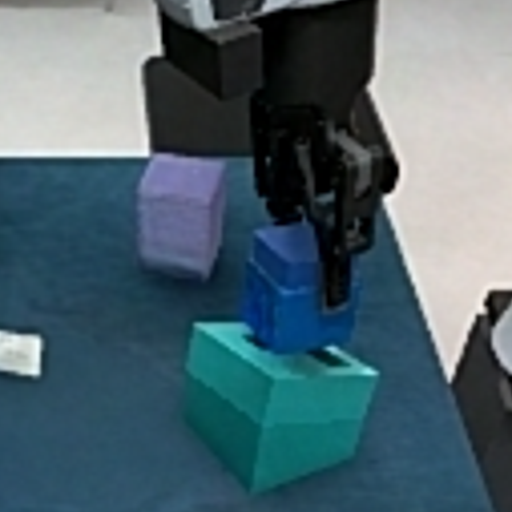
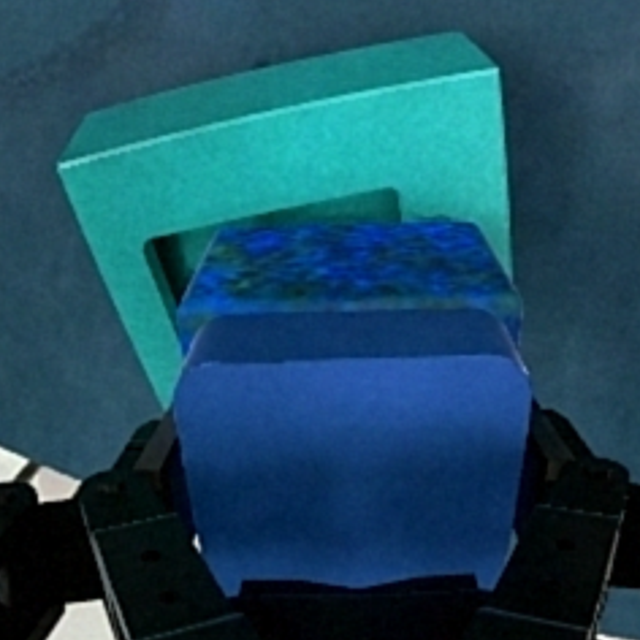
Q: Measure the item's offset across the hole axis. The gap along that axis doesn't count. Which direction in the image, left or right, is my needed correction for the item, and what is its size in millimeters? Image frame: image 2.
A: Left, 13 mm

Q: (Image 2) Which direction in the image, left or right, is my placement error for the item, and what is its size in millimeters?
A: Right, 13 mm

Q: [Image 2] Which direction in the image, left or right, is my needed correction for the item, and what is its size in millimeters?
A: Left, 13 mm

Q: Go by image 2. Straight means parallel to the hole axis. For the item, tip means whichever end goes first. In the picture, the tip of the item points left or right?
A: right

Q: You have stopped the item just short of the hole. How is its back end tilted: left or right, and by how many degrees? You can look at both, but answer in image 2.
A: Left, 4.4°

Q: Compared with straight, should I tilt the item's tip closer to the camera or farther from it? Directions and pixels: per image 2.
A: Closer to the camera.

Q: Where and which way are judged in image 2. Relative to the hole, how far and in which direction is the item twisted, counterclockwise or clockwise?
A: It's twisted 9.2° clockwise.

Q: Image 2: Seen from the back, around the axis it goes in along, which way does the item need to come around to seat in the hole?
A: Counterclockwise

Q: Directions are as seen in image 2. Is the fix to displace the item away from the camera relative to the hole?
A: No
